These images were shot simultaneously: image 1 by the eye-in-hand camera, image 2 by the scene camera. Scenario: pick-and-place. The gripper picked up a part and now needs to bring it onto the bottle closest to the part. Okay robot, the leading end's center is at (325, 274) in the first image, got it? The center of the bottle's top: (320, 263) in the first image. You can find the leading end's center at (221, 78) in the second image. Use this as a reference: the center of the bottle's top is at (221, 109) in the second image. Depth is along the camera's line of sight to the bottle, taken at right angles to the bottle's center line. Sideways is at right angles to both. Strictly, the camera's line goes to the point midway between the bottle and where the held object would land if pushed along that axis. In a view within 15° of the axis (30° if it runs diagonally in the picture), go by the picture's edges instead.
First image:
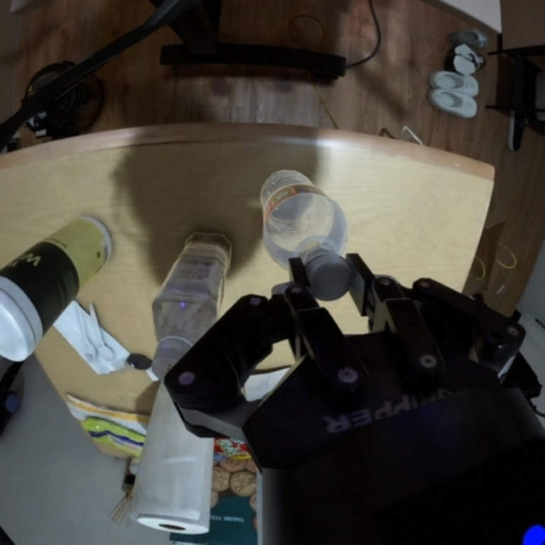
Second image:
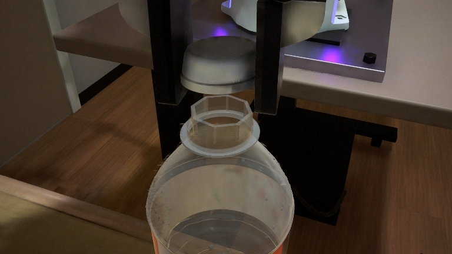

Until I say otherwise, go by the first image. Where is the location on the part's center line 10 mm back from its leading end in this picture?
(329, 282)
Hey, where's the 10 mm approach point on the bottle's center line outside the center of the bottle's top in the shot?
(323, 270)
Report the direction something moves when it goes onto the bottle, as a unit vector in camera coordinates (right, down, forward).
[-0.05, -0.47, 0.88]
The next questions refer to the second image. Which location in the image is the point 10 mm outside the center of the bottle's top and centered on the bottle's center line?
(221, 86)
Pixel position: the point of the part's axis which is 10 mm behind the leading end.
(221, 51)
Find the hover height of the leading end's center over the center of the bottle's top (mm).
13.6 mm
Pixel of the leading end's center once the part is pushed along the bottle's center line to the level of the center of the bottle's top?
(221, 110)
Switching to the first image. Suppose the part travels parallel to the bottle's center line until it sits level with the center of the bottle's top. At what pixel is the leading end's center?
(320, 264)
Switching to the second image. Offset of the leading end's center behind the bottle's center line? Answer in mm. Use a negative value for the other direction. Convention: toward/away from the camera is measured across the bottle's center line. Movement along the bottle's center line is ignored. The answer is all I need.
-0.6
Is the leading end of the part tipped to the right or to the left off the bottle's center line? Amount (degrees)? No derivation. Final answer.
0°
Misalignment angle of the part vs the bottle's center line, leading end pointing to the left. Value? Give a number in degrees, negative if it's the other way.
0
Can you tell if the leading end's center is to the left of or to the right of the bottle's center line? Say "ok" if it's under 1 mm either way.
ok
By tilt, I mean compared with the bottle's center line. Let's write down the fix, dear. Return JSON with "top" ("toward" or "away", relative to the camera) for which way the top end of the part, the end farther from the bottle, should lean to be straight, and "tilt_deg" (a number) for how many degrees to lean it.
{"top": "toward", "tilt_deg": 4}
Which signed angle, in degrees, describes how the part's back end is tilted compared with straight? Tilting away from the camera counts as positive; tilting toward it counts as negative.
+4°
